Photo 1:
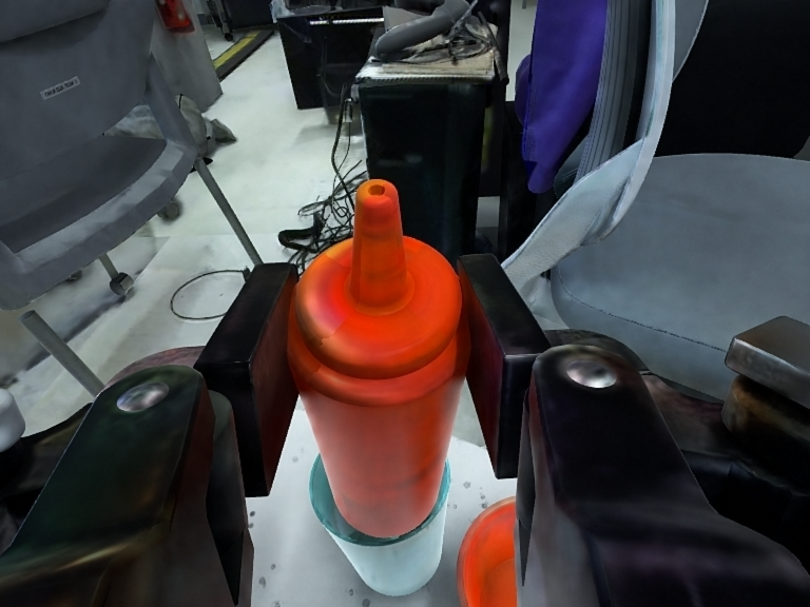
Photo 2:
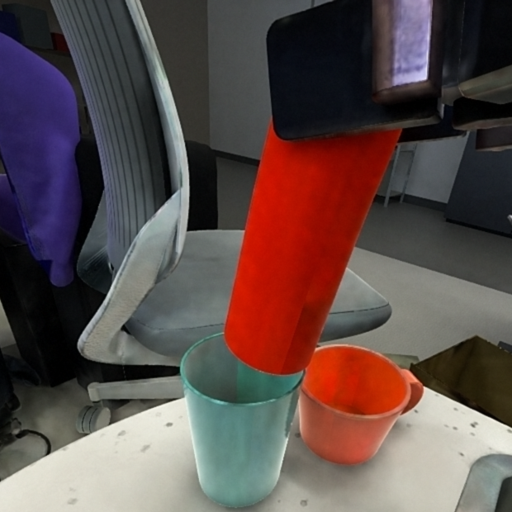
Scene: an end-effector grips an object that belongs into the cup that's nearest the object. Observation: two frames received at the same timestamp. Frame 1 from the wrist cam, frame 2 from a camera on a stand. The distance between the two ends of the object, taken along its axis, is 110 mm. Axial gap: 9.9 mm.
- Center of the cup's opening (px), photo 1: [379, 473]
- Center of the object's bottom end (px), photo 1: [386, 479]
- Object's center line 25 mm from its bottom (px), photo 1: [387, 454]
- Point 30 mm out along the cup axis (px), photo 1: [367, 423]
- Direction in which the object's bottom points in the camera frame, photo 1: [-0.04, 0.58, 0.81]
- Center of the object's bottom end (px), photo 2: [267, 345]
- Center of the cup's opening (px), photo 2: [245, 362]
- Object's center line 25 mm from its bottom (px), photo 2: [291, 288]
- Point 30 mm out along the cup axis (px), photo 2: [248, 292]
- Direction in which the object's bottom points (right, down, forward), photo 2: [-0.37, 0.79, 0.50]
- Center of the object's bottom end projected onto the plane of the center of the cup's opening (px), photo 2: [266, 366]
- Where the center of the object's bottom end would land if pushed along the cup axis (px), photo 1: [389, 494]

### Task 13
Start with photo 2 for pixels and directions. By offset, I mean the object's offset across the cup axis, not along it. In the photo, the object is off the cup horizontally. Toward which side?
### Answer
The right side

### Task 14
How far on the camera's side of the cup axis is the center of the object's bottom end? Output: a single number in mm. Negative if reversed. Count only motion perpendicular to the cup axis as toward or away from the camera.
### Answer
2

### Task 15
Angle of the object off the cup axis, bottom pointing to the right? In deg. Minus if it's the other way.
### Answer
-15

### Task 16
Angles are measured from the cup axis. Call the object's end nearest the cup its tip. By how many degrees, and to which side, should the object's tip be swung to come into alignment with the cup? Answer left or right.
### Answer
15 degrees, right

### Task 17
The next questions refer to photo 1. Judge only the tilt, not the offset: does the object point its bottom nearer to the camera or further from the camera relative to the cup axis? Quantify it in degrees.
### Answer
14° further

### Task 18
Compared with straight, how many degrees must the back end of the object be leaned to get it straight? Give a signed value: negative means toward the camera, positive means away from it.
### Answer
+14°
